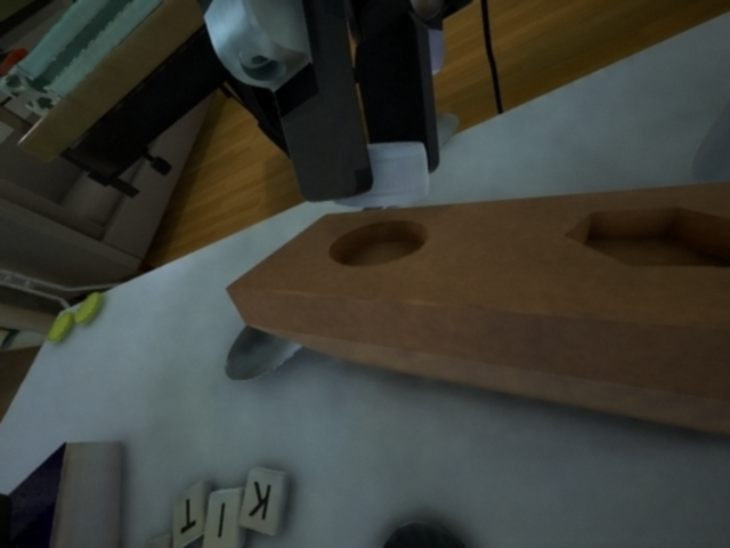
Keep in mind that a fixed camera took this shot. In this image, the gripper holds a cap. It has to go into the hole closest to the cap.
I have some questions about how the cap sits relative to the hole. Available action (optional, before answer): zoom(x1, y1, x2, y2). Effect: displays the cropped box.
zoom(260, 110, 490, 340)
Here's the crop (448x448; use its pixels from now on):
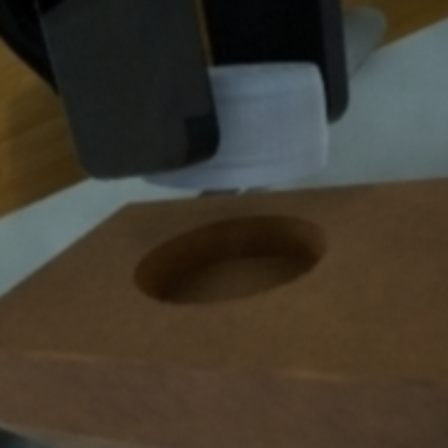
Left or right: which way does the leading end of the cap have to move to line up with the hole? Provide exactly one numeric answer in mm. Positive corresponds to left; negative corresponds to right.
3
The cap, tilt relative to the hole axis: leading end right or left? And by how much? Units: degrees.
left, 8°
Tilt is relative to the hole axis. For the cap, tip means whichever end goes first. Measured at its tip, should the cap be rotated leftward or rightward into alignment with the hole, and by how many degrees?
Rightward, 8°
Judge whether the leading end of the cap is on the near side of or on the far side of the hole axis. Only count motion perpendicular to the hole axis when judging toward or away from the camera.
far side
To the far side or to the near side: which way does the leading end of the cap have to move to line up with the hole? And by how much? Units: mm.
near side, 6 mm
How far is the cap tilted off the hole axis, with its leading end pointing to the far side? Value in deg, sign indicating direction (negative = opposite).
-2
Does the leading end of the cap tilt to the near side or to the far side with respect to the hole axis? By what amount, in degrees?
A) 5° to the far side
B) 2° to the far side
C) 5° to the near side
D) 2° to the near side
D
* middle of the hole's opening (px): (228, 253)
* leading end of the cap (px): (231, 165)
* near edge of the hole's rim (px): (235, 299)
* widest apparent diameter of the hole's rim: 199 px
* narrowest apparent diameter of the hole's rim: 79 px
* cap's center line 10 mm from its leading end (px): (227, 94)
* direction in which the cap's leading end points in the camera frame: [0.07, 0.88, 0.47]
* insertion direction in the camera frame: [0.21, 0.85, 0.49]
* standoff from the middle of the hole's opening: 12 mm
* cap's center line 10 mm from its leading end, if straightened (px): (218, 95)
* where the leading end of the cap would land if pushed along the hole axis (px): (244, 236)
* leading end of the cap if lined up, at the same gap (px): (213, 179)
